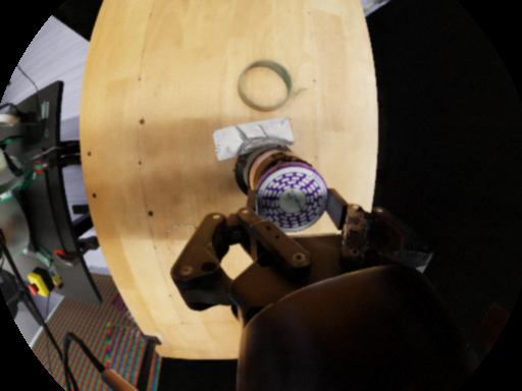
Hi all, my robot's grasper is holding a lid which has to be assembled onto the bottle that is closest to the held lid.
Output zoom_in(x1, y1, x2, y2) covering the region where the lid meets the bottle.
zoom_in(200, 120, 340, 260)
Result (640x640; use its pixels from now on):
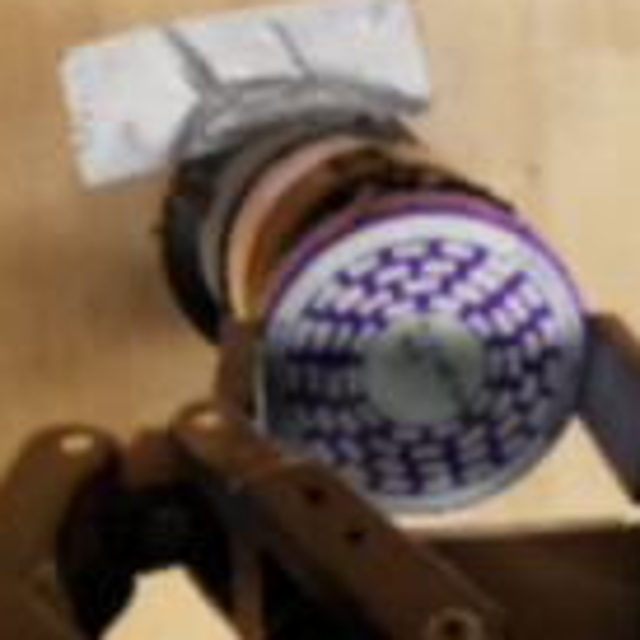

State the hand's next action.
Swing the lid's tail end 8.1 degrees right and 9.0 degrees up in the image, pivoting on its leading end. Move the lid 7.3 mm right and 3.6 mm up in the image. Then push it straight on.
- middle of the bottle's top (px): (432, 320)
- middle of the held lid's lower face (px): (418, 355)
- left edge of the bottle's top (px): (292, 326)
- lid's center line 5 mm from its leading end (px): (422, 366)
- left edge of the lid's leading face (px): (247, 353)
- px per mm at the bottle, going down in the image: 4.6
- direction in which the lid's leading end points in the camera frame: [-0.02, -0.41, 0.91]
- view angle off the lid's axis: 26.9 degrees
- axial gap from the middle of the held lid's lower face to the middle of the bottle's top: 13.2 mm
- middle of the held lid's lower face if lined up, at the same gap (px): (453, 336)
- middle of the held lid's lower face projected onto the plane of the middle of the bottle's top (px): (399, 338)
